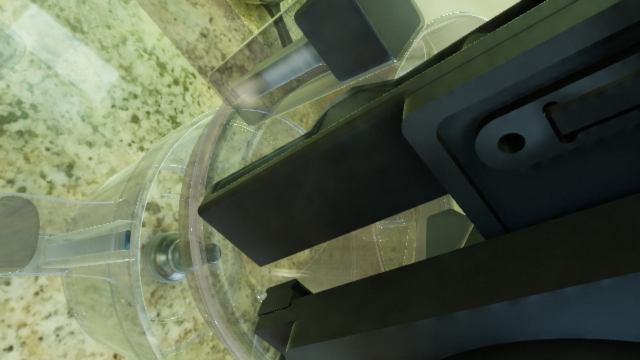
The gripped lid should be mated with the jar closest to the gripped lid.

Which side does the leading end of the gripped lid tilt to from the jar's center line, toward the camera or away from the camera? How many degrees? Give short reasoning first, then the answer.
Leading end at [324, 221]
50 mm back along its center line: [383, 215]
If it were straight, that would be at [394, 212]
The difference has a component of 9.2 px toward the camera
At about 0.87 px/mm, that's 9.2 / 0.87 = 10.6 mm
Its tail end leans asin(10.6 / 50) = 12° that way, so its leading end points away from the camera
Final answer: 12° away
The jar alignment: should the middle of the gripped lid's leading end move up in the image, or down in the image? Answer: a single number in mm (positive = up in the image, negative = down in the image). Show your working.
Leading end at [324, 221], jar at [274, 248]
Gap along the axis ≈ 46.6 mm
Pushed straight in, it lands at [271, 227]
Its miss has a component of 21.1 px up in the image
Scale that way ≈ 1.44 px/mm
Offset = 21.1 / 1.44 = 14.7 mm
Final answer: -14.7
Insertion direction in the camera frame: [-0.79, 0.15, 0.60]
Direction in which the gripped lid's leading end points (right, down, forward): [-0.64, 0.13, 0.76]
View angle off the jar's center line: 46°
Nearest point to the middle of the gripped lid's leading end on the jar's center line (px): [327, 244]
